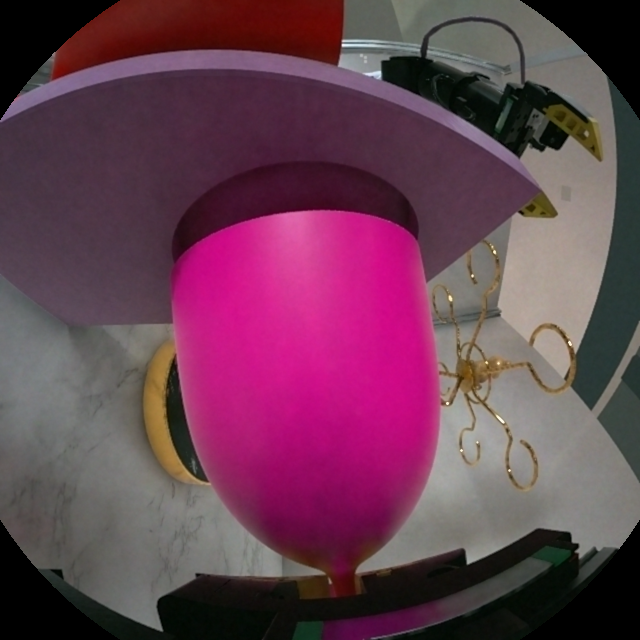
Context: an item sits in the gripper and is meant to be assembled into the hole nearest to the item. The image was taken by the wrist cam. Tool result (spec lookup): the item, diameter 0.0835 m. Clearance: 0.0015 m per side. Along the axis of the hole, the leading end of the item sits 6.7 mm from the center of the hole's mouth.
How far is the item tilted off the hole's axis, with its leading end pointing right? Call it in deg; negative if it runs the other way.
-1
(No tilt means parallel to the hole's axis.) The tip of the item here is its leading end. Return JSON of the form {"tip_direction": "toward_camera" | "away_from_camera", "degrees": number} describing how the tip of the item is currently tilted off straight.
{"tip_direction": "toward_camera", "degrees": 9}
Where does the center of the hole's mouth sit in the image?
[297, 262]
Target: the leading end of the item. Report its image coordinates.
[296, 279]
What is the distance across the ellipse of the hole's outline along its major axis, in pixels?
248 px
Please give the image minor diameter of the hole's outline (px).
146 px
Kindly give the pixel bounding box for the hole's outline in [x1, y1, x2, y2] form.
[172, 160, 417, 309]
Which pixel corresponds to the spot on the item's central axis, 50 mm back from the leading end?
[317, 427]
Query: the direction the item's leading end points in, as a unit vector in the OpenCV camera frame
[-0.14, -0.98, 0.17]
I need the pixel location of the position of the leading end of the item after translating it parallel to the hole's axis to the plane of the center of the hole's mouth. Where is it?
[295, 263]
